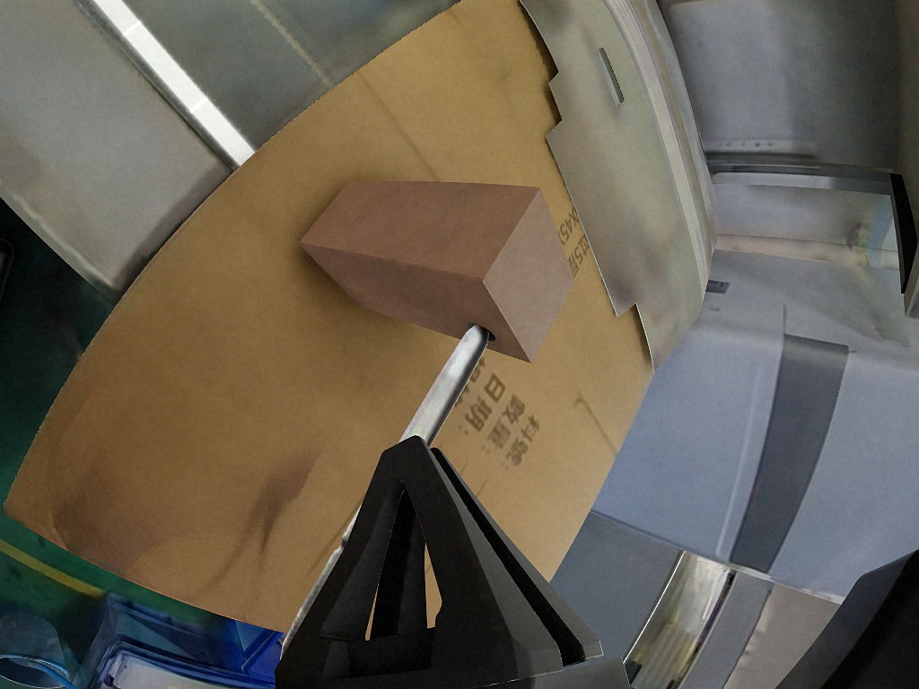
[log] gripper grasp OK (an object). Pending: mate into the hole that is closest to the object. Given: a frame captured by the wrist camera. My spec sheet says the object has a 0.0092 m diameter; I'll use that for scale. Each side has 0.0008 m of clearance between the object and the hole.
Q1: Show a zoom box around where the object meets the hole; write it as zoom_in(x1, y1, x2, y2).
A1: zoom_in(430, 280, 560, 410)
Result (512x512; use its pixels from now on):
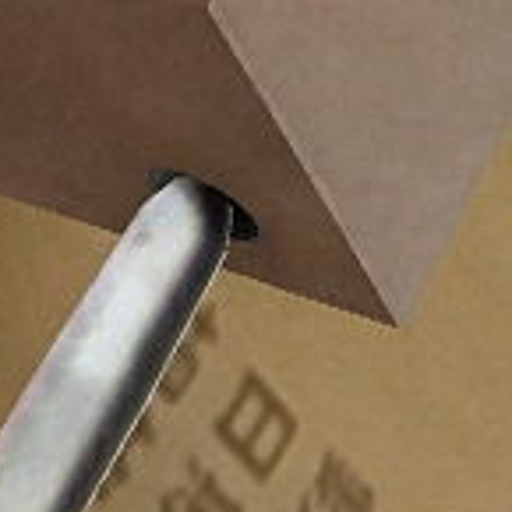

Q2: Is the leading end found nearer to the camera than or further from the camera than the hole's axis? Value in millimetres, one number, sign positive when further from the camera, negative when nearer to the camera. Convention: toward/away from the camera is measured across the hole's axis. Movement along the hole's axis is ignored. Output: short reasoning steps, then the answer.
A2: Leading end at [205, 192], hole at [205, 205]
Gap along the axis ≈ 1.5 mm
Pushed straight in, it lands at [214, 178]
Its miss has a component of 27.9 px nearer to the camera
Scale that way ≈ 3.75 px/mm
Offset = 27.9 / 3.75 = 7.4 mm
So: -7.4

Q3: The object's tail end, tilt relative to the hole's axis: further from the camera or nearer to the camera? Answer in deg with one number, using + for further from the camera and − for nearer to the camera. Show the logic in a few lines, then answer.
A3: Leading end at [205, 192]
20 mm back along its center line: [92, 386]
If it were straight, that would be at [90, 387]
The difference has a component of 1.3 px nearer to the camera
At about 2.47 px/mm, that's 1.3 / 2.47 = 0.5 mm
Its tail end leans asin(0.5 / 20) = 1° that way, so its leading end points further from the camera
So: -1

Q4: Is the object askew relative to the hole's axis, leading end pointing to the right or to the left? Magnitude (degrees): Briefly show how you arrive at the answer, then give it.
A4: Leading end at [205, 192]
20 mm back along its center line: [92, 386]
If it were straight, that would be at [90, 387]
The difference has a component of 1.2 px to the right
At about 11.98 px/mm, that's 1.2 / 11.98 = 0.1 mm
Its tail end leans asin(0.1 / 20) = 0° that way
So: 0 deg
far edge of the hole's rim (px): [195, 222]
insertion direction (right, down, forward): [0.50, -0.82, 0.28]
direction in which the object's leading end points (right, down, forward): [0.49, -0.82, 0.30]
